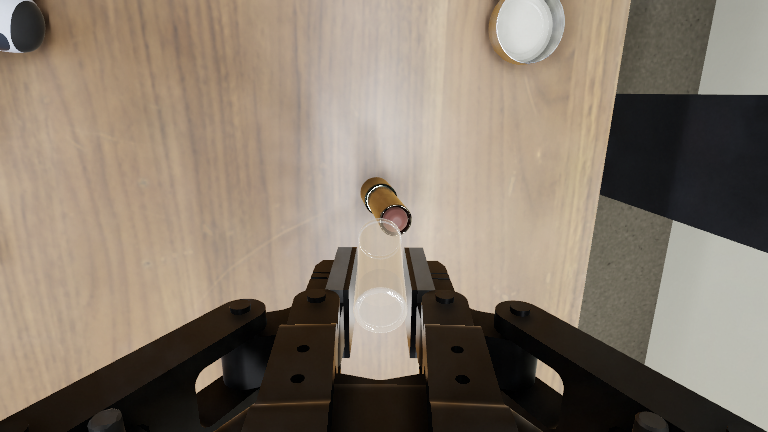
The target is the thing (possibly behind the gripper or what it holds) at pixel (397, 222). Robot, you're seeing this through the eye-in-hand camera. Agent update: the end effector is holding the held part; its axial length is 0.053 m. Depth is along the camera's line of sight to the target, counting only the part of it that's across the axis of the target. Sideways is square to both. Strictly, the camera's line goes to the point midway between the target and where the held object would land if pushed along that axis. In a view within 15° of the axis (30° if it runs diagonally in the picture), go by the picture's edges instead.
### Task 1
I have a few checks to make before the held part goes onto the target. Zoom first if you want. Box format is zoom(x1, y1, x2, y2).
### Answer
zoom(340, 190, 440, 290)
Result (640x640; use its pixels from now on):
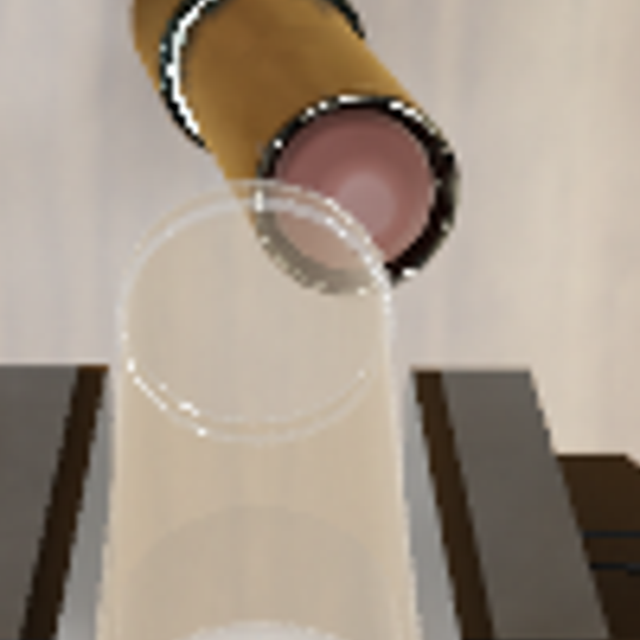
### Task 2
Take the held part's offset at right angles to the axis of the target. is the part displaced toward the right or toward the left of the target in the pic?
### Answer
toward the left
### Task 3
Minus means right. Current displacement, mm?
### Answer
9.8 mm
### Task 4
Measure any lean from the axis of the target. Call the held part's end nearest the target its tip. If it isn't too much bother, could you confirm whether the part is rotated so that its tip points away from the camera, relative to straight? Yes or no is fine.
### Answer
No
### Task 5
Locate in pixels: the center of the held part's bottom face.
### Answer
[254, 303]
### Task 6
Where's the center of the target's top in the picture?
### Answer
[365, 208]
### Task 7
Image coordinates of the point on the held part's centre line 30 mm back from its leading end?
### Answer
[256, 540]
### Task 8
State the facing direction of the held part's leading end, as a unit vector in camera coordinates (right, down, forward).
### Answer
[-0.01, -0.40, 0.92]
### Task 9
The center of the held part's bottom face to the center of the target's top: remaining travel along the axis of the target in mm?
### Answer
8.1 mm
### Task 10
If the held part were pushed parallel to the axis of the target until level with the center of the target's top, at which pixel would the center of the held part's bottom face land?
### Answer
[235, 266]
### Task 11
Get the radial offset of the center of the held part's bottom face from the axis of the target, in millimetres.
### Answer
9.9 mm
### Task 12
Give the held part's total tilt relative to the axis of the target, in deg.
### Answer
12°
